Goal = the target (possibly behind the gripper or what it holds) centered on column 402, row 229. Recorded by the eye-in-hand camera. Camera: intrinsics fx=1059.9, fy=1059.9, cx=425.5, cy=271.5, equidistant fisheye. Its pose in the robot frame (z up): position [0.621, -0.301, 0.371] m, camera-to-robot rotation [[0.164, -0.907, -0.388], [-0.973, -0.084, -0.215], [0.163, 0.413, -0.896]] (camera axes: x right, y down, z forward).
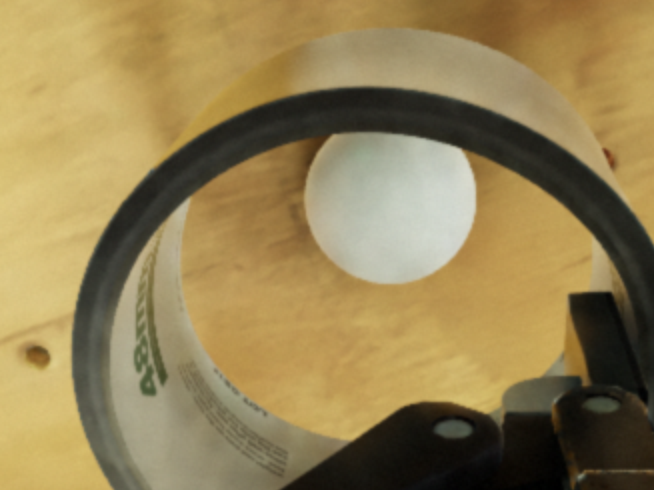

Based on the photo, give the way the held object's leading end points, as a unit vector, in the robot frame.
[-0.01, -0.18, -0.98]
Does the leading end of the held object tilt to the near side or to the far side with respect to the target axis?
Far side
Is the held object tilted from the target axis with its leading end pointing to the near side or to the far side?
Far side
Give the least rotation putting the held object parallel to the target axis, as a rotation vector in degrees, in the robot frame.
[11, -1, 0]
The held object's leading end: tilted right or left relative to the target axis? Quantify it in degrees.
Right, 9.2 deg
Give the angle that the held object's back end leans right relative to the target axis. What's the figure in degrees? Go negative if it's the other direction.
-9.2
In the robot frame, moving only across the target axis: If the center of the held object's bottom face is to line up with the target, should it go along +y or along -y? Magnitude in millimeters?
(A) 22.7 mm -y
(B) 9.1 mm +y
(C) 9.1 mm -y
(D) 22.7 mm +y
C
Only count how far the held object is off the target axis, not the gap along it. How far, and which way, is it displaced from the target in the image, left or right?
6.2 mm left
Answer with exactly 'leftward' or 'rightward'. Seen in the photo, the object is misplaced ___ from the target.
leftward
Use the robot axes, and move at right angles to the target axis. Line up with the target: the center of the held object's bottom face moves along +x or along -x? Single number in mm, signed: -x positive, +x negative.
4.3
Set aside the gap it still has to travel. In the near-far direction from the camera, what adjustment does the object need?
Move it farther from the camera.
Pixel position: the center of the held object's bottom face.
(380, 263)
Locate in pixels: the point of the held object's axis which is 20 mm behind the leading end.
(374, 307)
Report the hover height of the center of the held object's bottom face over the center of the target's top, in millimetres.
29.4 mm
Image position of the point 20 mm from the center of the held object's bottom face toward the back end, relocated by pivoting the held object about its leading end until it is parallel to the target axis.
(395, 311)
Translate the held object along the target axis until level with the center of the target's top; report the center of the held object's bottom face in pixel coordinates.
(363, 207)
